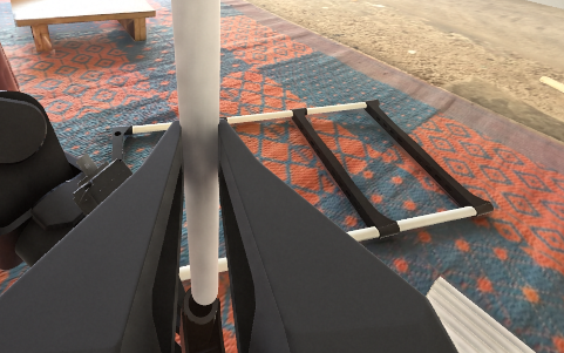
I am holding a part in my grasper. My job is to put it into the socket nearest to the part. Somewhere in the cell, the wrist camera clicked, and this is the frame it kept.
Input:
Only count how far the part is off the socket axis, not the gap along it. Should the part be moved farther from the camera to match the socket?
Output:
Yes
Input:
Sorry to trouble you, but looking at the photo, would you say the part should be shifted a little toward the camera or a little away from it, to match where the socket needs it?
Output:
away
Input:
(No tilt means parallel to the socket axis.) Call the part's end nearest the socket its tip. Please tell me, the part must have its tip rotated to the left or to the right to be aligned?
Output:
To the left.
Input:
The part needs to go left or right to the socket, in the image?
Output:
Left
